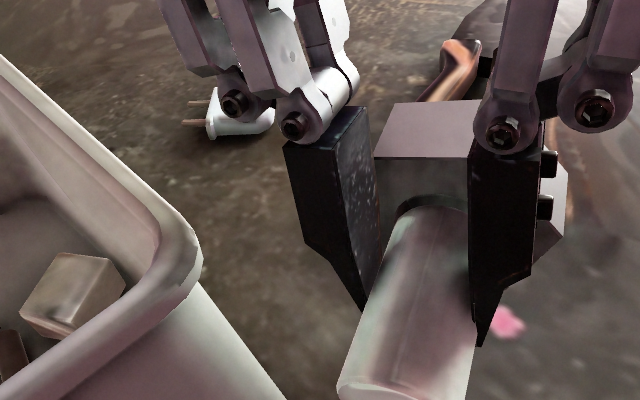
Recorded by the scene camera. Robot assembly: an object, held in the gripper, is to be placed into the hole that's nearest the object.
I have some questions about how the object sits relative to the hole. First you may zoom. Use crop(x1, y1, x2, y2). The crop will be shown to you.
crop(280, 120, 560, 400)
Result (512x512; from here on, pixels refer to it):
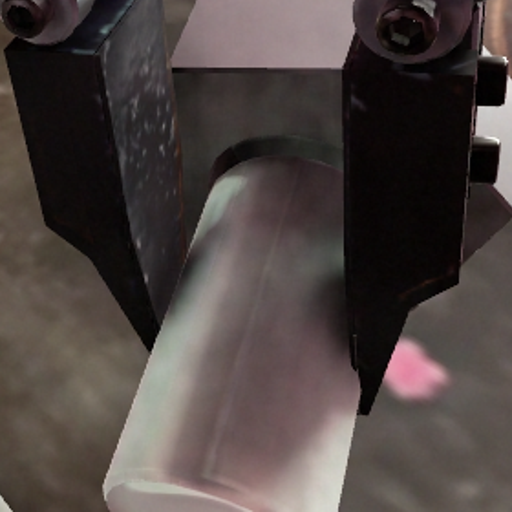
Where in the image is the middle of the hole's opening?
(298, 200)
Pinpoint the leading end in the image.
(298, 214)
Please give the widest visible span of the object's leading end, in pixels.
185 px
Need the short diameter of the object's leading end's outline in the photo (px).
112 px
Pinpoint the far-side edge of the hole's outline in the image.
(284, 253)
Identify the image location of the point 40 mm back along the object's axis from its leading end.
(232, 449)
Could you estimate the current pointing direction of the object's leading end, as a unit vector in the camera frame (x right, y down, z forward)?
[0.36, -0.71, 0.61]
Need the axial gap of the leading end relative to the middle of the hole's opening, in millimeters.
1 mm
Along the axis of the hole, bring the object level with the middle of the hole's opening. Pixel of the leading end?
(300, 207)
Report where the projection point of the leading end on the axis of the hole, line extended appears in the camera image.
(296, 207)
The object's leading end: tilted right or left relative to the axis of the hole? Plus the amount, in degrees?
0°
